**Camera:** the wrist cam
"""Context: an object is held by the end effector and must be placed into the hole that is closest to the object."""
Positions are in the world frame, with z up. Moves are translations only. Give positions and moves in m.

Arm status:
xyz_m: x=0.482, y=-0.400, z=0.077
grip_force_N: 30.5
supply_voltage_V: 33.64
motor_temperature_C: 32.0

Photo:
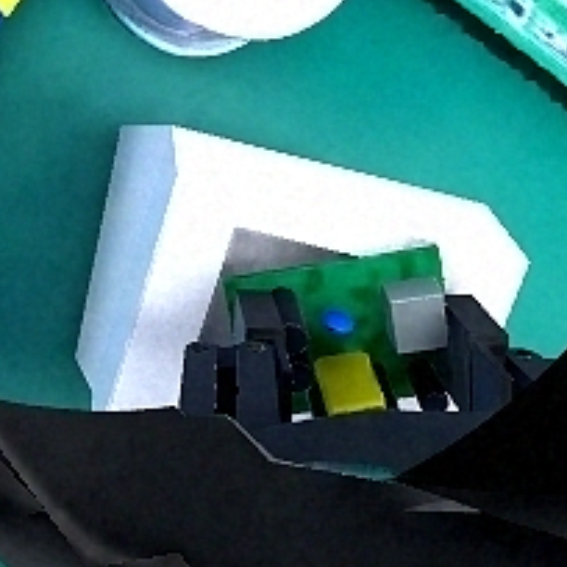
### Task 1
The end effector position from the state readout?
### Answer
x=0.482, y=-0.400, z=0.077
